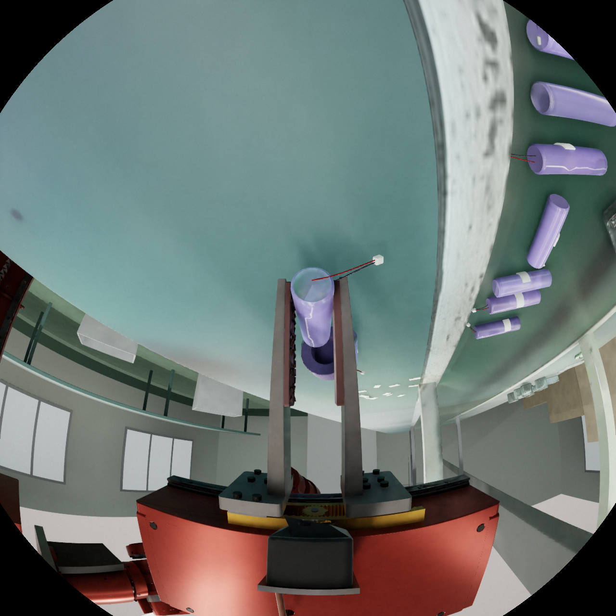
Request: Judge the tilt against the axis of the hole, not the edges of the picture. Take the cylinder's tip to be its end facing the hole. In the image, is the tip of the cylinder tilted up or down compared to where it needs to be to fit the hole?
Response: up

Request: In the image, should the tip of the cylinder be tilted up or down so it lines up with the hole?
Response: down

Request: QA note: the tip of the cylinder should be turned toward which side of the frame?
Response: Right

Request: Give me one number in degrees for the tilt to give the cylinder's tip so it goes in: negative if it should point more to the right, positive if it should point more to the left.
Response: -13.6°
